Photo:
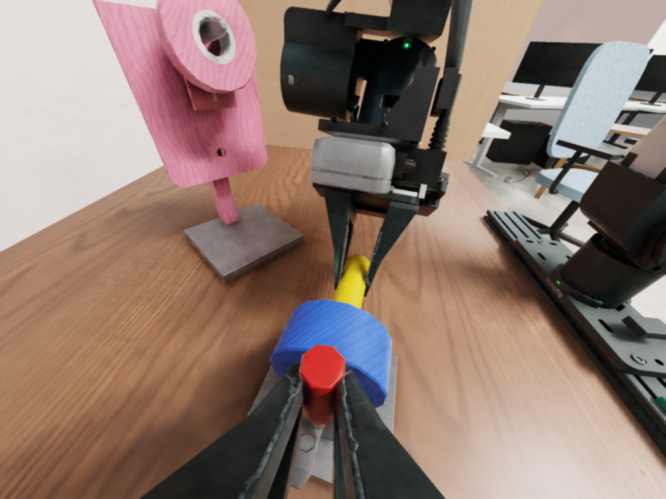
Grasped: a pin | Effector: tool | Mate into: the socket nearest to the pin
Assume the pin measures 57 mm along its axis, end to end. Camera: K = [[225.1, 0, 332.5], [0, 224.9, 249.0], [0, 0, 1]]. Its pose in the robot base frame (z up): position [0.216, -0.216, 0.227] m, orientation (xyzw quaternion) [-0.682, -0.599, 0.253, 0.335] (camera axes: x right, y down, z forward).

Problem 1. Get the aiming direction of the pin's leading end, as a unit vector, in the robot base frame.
[0.10, -0.02, -1.00]
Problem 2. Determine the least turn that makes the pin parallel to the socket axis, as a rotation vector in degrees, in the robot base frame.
[1, 5, 0]
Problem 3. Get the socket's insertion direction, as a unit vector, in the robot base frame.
[0.00, 0.00, -1.00]
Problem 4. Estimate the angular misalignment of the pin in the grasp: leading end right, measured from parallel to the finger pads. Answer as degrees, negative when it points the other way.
0
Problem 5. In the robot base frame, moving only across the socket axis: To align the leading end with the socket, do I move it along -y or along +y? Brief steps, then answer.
Move right ≈ -5.5 mm, along [0.16, 0.99, 0.00]
Move down in the image ≈ 4.0 mm, along [0.99, -0.16, 0.00]
y: -5.5 × 0.99 + 4.0 × -0.16 = -6.1 mm
Answer: -y
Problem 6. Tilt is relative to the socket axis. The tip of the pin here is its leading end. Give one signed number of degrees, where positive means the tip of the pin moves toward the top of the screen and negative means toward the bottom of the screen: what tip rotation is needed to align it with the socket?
6
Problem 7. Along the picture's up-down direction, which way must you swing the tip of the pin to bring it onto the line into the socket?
Upward
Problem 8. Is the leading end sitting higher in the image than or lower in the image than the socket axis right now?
Higher
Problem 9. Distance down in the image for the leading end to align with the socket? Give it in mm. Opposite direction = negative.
4.0
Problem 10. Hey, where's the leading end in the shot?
[319, 427]
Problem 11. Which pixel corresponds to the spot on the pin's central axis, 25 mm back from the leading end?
[320, 404]
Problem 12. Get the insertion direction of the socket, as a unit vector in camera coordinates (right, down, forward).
[-0.06, 0.76, 0.65]
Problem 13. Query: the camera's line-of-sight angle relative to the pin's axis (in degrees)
17
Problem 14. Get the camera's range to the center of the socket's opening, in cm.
14.0 cm
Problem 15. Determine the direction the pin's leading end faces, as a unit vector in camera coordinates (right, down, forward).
[-0.06, 0.82, 0.57]
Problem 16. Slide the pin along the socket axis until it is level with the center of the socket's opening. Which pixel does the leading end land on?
[318, 428]
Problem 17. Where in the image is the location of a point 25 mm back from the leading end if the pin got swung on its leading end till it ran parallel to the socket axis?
[320, 411]
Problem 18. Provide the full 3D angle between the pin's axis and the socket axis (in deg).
6
